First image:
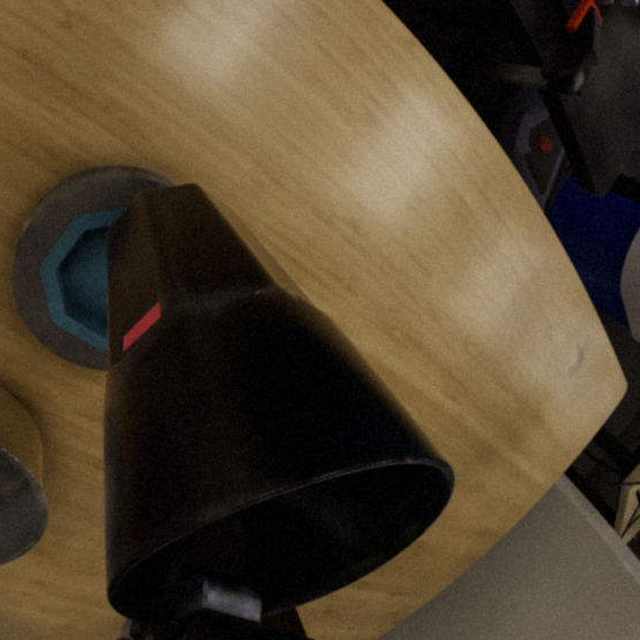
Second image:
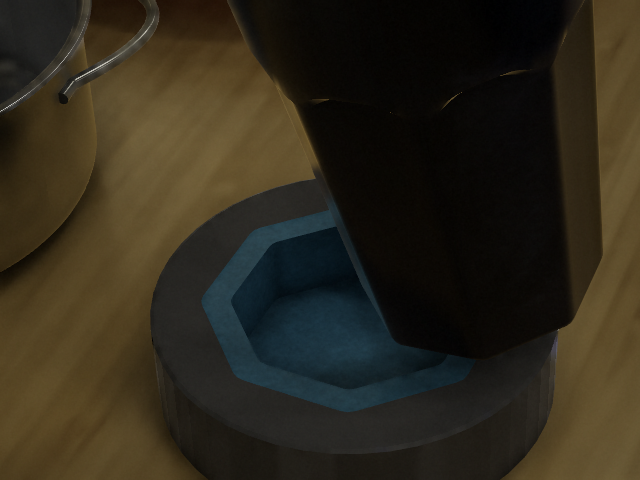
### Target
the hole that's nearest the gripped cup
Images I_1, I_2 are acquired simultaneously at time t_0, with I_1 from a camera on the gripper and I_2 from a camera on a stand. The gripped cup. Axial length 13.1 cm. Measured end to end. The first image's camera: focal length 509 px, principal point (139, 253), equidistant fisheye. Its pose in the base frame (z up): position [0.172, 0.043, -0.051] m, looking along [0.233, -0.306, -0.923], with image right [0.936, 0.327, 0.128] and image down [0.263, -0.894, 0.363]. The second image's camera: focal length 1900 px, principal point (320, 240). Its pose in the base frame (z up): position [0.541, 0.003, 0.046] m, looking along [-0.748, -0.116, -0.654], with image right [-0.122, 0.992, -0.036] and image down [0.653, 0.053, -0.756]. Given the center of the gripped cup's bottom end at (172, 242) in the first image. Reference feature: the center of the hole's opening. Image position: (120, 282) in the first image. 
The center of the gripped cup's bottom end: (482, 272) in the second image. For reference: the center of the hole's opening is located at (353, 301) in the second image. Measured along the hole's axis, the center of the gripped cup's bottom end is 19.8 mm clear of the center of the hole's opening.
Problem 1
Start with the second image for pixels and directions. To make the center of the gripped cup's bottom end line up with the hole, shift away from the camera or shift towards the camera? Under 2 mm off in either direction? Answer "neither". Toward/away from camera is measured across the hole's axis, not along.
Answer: Away
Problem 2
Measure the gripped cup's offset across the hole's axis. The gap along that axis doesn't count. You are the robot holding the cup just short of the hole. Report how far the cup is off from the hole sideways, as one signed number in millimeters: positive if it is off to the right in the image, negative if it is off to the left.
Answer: +29.0 mm
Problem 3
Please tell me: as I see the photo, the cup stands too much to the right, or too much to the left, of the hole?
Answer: Too much to the right
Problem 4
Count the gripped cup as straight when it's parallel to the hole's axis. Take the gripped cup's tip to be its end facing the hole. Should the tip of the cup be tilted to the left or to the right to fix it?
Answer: The tip should be tilted to the left.
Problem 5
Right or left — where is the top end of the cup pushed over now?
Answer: It is pushed over to the left.
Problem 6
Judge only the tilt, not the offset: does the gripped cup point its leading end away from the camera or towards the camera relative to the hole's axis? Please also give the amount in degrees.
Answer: 4° away
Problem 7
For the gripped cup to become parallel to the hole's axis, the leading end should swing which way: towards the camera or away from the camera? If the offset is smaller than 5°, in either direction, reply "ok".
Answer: ok
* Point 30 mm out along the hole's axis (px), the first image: (127, 314)
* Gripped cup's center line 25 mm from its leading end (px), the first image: (186, 279)
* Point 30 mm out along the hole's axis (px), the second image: (350, 202)
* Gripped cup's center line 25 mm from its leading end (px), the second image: (463, 191)
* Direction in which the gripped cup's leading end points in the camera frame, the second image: [0.21, 0.70, 0.68]
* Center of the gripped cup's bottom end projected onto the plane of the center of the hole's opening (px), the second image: (480, 337)
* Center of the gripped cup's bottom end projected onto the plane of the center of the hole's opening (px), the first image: (163, 226)
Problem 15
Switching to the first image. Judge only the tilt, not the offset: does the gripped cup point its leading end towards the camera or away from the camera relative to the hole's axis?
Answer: Towards
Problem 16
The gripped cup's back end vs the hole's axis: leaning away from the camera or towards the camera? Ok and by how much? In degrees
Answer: 11° away
